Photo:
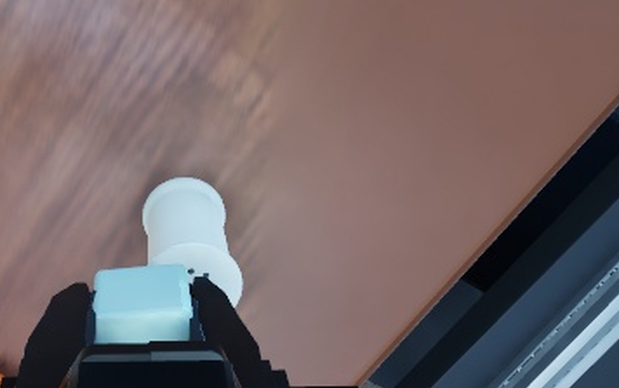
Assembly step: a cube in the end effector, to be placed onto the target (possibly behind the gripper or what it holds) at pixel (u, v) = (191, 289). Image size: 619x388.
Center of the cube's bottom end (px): [144, 302]
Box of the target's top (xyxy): [140, 244, 242, 331]
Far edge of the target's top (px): [193, 331]
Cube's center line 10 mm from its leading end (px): [144, 322]
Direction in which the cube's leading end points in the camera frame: [-0.06, -0.49, 0.87]
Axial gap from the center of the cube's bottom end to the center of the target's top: 6.7 mm
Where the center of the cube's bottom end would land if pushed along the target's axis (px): [144, 289]
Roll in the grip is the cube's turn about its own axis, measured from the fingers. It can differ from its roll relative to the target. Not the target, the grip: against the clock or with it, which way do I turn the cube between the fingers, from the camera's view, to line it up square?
with
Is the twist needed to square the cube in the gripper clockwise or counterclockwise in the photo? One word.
clockwise
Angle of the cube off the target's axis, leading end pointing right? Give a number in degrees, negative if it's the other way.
-1
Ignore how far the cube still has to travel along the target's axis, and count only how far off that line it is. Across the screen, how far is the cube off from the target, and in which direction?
13.9 mm to the left
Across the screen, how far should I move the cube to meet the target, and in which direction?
13.9 mm to the right
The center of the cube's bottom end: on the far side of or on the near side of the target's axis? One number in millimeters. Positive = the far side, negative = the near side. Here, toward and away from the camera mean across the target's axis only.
-0.7
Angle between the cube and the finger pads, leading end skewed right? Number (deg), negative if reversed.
0
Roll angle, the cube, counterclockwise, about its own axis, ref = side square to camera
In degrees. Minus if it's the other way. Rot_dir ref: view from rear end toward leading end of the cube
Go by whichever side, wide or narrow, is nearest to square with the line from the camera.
4
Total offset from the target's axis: 13.9 mm
